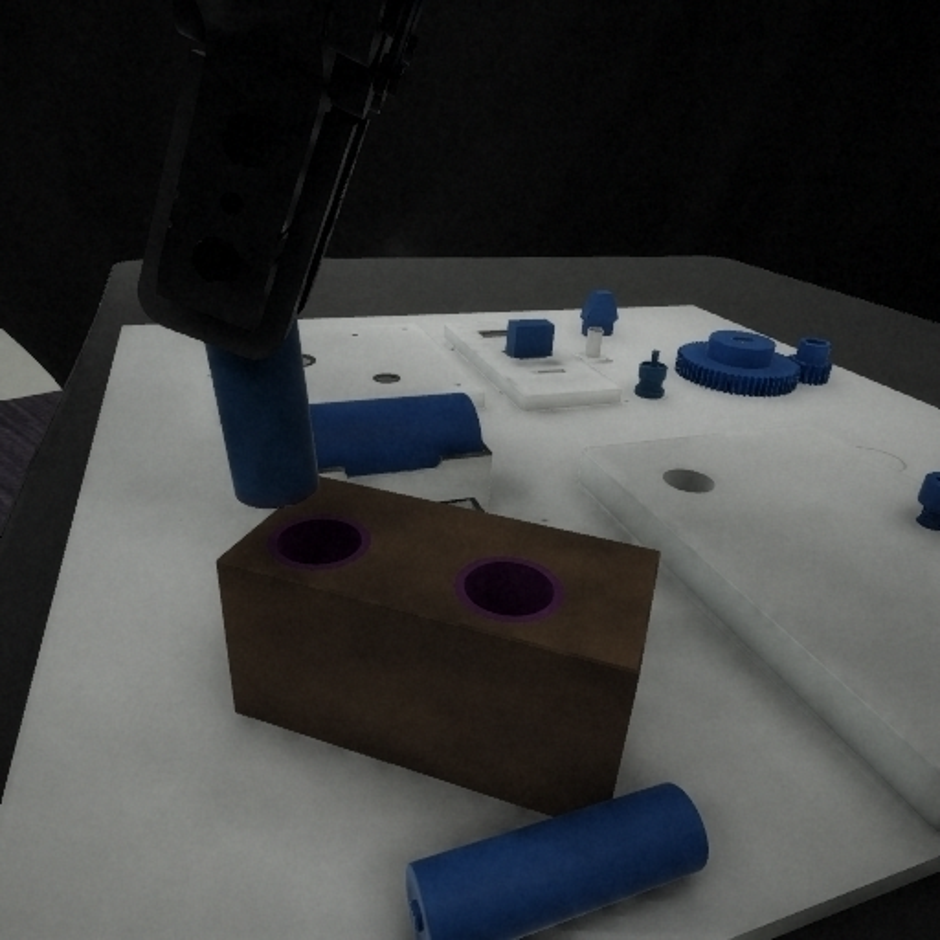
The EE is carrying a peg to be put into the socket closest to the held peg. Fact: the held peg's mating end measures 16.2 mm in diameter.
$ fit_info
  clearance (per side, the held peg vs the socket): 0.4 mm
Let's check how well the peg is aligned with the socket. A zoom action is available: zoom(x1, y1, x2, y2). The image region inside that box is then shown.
zoom(150, 280, 480, 610)
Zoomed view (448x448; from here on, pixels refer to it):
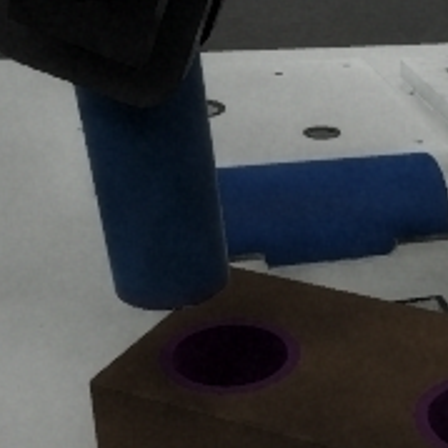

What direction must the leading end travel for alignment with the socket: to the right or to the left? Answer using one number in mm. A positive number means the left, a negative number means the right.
-7.4

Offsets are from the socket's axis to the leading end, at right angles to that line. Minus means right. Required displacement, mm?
-7.4 mm

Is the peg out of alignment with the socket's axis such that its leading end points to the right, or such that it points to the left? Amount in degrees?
4° right

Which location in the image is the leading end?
(173, 283)

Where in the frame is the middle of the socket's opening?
(230, 354)

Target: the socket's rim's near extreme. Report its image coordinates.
(233, 386)

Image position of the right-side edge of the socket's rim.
(288, 349)

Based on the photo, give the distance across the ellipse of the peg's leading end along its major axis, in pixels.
116

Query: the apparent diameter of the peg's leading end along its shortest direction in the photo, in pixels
53

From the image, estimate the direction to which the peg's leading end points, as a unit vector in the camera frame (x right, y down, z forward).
[0.01, 0.88, 0.47]

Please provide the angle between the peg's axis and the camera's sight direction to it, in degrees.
62

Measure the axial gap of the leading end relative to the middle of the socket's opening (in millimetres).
11.7

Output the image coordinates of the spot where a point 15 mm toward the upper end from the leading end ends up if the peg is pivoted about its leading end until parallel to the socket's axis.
(166, 186)

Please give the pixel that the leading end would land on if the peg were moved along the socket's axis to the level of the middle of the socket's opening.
(179, 353)
